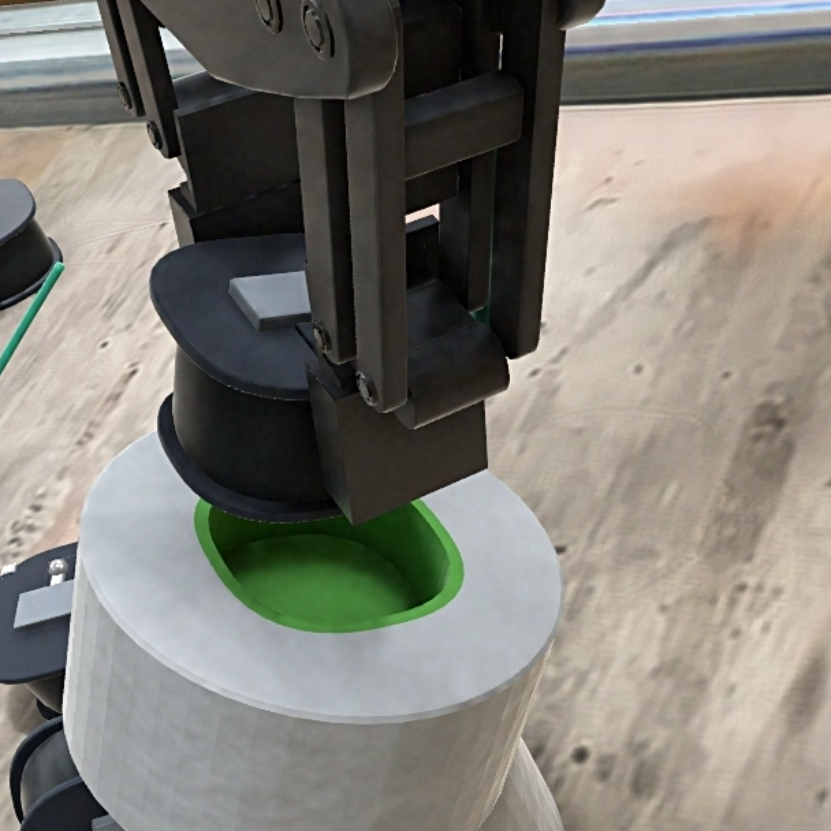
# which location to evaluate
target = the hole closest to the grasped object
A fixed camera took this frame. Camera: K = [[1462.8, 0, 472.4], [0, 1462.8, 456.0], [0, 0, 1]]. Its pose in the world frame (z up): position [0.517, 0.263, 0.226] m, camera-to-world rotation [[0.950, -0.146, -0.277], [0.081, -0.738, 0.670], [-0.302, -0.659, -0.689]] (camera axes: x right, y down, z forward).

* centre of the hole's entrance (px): [330, 541]
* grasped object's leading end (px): [284, 445]
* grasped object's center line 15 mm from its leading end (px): [298, 349]
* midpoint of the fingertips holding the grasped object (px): [329, 376]
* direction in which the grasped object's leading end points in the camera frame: [-0.19, 0.80, 0.57]
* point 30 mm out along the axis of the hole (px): [369, 364]
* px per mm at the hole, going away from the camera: 4.4
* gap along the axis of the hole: 19 mm
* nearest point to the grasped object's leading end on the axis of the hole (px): [354, 433]
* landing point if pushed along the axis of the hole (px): [263, 556]
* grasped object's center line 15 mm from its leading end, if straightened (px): [302, 349]
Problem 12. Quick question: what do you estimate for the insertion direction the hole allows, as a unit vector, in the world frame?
[-0.48, -0.23, -0.84]
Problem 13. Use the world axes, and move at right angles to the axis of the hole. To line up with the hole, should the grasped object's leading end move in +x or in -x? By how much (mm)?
+x, 7 mm
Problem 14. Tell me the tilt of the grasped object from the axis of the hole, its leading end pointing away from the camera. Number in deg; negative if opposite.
1
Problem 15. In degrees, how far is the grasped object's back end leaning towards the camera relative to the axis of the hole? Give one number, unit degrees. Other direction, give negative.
1
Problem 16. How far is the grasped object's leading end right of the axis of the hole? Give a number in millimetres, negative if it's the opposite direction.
-9
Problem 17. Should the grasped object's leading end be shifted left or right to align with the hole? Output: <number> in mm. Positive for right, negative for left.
9
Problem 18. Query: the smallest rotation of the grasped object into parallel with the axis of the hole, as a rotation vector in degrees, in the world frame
[-1, 2, 0]
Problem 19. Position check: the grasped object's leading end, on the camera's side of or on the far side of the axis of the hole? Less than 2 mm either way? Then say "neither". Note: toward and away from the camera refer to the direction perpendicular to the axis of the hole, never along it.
camera's side
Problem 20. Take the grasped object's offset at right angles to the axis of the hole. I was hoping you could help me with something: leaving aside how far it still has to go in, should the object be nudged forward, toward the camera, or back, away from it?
back
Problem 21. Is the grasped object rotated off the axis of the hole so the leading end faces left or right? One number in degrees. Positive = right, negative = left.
2
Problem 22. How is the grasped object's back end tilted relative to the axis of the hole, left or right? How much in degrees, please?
left, 2°
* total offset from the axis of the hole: 11 mm
